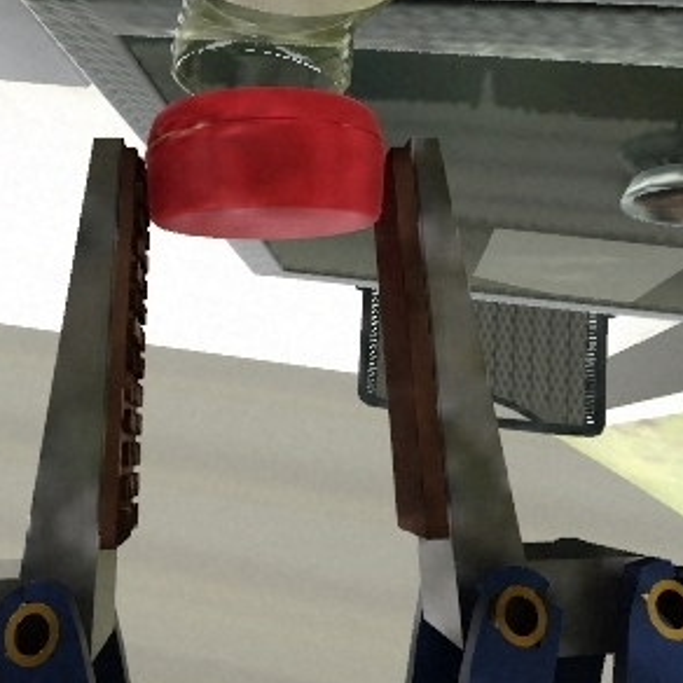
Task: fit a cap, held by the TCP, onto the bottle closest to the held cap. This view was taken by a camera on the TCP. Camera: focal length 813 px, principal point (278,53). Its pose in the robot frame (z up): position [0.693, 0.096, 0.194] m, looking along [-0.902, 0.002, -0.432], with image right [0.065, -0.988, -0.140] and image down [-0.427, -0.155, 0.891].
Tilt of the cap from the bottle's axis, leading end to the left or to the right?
Left
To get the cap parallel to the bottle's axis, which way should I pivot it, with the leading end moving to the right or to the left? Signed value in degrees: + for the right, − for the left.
10
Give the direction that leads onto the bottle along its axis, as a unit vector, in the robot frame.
[0.00, 0.00, -1.00]
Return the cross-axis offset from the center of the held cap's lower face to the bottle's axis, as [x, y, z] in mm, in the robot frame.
[-0.2, 2.1, 0.0]
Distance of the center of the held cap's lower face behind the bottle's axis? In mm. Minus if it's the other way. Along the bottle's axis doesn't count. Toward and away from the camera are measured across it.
-0.3
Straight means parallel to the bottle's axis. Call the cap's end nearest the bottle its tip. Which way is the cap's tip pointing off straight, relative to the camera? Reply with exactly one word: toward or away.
toward
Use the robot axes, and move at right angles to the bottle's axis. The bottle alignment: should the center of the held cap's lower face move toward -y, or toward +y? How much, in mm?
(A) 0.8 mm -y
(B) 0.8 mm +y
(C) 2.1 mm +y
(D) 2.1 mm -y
C
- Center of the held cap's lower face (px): (264,118)
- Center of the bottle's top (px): (257,86)
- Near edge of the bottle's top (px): (262,49)
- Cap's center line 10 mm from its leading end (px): (265,177)
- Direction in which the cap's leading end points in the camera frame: [-0.02, -0.94, 0.35]
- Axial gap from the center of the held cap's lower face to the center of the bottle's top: 5.6 mm
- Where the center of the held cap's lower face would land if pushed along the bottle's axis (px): (269,88)
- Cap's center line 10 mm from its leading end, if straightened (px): (255,175)
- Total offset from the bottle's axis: 2.2 mm
